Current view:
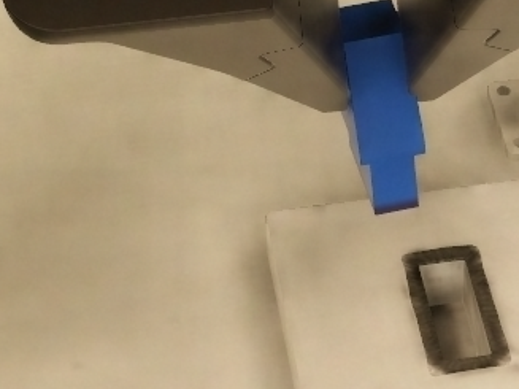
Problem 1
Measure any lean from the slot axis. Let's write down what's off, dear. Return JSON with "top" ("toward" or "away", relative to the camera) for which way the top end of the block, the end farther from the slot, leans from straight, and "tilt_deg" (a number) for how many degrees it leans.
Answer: {"top": "away", "tilt_deg": 11}

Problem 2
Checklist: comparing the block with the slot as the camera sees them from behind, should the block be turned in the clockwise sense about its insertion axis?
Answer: Yes

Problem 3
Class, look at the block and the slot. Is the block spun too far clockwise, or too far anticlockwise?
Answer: anticlockwise

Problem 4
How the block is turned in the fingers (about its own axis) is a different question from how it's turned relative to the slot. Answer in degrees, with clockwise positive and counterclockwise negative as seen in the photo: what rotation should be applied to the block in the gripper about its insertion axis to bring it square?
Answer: +8°

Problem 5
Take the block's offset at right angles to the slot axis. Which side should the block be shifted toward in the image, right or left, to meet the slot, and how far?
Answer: Right, 11.2 mm

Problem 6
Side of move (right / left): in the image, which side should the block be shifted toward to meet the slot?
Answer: Right

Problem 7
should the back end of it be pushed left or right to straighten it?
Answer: right

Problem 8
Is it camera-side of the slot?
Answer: No.

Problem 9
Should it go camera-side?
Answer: Yes.

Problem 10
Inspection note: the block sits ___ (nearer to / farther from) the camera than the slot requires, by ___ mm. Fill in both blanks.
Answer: Farther from, 10.3 mm
